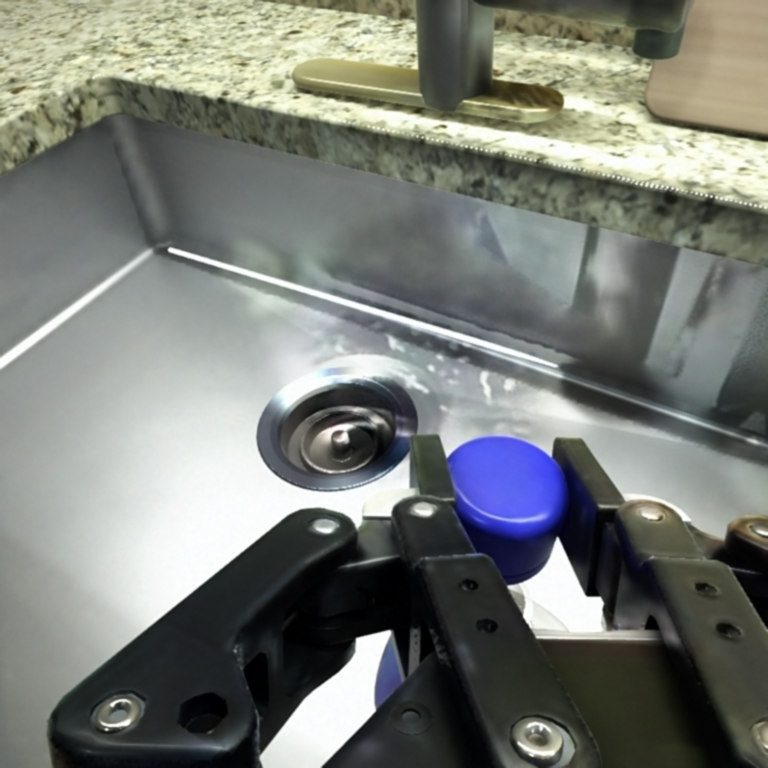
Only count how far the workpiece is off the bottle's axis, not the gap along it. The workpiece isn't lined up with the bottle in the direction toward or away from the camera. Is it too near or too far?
Too far
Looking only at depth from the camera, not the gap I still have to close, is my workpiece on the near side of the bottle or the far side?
It's on the far side.
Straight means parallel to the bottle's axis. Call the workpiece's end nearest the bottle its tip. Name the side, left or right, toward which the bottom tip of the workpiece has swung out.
left
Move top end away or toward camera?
toward
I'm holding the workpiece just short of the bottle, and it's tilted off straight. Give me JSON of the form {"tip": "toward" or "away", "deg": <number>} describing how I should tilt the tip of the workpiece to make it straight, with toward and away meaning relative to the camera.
{"tip": "away", "deg": 4}
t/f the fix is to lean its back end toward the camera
true
